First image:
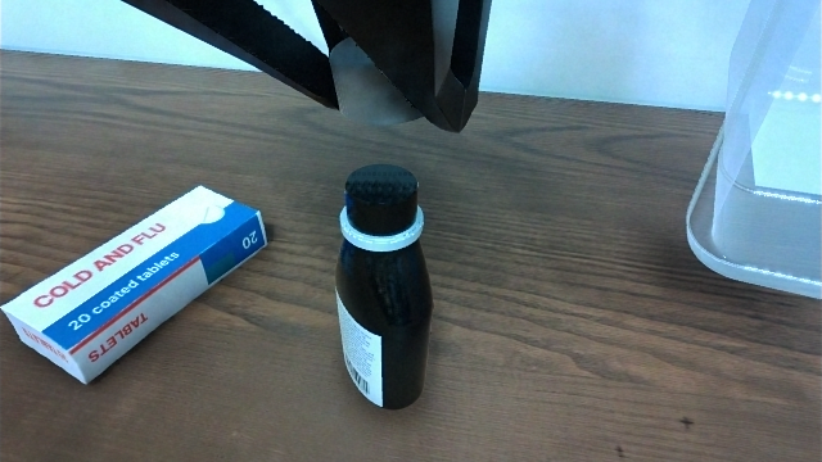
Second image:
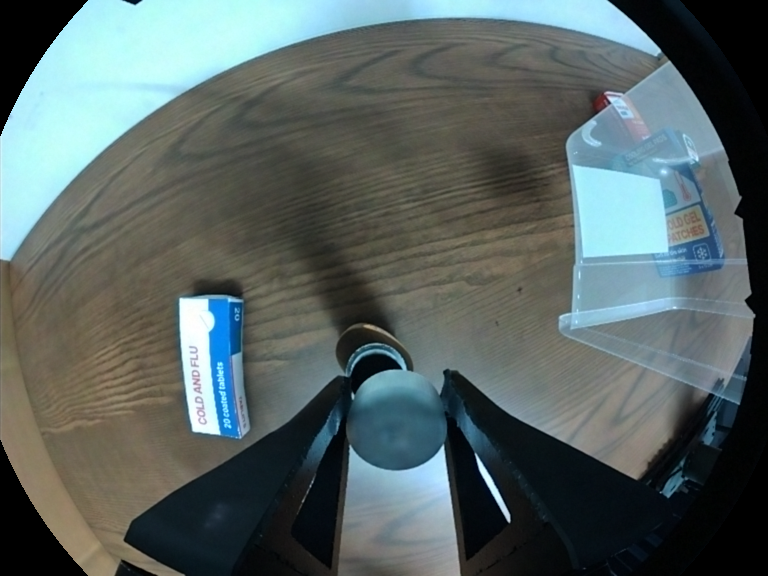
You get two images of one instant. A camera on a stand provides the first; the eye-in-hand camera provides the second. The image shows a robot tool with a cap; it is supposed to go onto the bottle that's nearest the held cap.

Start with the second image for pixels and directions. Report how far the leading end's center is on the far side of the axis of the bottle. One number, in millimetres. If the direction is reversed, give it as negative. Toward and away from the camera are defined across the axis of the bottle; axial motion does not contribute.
3.4
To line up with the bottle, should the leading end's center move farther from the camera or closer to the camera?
Closer
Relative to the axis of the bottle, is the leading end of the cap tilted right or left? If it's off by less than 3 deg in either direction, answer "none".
Right
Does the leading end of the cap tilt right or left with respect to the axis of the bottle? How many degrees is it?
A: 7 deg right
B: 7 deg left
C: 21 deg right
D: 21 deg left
A
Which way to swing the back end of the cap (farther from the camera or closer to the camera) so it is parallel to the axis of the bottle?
Closer
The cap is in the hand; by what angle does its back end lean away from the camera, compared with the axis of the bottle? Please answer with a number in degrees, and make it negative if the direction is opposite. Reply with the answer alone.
5
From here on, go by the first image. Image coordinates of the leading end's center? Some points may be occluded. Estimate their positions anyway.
[392, 99]
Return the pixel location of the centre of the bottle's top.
[381, 182]
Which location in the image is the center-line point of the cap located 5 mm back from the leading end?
[389, 82]
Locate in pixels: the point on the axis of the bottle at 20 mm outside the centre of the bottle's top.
[381, 128]
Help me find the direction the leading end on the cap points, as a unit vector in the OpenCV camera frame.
[0.11, 0.74, 0.66]
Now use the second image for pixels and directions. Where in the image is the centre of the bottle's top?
[377, 381]
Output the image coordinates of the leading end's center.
[397, 411]
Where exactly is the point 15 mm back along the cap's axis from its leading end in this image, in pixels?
[396, 433]
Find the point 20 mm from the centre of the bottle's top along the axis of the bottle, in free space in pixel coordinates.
[379, 394]
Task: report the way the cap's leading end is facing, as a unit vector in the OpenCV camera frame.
[0.05, -0.03, 1.00]
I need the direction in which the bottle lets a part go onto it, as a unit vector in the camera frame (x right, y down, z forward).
[-0.06, 0.07, 1.00]
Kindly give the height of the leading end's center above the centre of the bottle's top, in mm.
31.4 mm
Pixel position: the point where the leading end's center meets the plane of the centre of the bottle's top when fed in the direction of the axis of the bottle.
[389, 386]
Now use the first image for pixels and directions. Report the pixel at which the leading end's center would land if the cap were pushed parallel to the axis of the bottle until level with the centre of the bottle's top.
[391, 190]
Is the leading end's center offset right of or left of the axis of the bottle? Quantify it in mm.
Right, 3.4 mm
